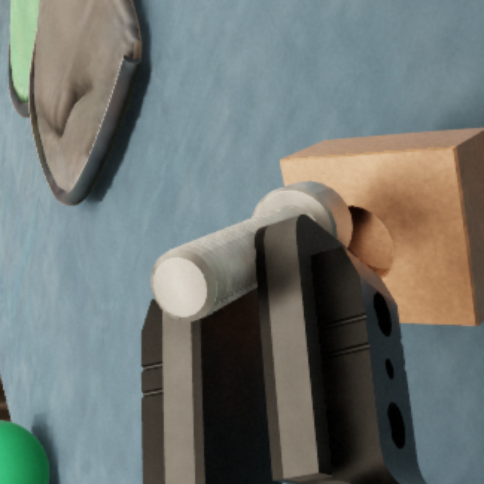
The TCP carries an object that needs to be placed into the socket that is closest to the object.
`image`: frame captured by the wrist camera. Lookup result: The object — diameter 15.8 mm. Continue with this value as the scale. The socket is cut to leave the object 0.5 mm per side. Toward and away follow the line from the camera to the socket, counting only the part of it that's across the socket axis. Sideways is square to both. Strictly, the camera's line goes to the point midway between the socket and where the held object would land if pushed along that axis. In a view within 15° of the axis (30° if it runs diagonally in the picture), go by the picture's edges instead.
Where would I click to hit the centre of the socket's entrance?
(354, 247)

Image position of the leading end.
(311, 224)

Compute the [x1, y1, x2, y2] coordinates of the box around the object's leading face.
[271, 180, 354, 267]

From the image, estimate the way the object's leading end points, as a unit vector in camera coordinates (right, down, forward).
[0.37, -0.26, 0.89]

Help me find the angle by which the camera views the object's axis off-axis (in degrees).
22.0°

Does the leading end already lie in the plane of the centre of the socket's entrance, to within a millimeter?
no

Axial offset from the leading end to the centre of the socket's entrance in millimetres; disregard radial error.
14.5 mm

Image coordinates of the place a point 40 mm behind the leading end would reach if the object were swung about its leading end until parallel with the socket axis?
(173, 305)

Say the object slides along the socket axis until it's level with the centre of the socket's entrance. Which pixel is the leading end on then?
(348, 202)

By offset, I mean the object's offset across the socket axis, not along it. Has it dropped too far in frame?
No

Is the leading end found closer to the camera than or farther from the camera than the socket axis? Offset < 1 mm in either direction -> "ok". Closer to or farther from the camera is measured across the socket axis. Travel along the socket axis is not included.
closer

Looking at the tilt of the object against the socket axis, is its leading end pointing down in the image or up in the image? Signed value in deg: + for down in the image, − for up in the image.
1.3

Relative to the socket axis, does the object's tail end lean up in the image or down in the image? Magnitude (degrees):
up, 1.3°

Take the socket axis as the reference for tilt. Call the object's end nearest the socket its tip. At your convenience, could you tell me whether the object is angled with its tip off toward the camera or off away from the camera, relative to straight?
Away

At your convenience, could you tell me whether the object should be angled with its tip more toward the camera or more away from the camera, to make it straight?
Toward
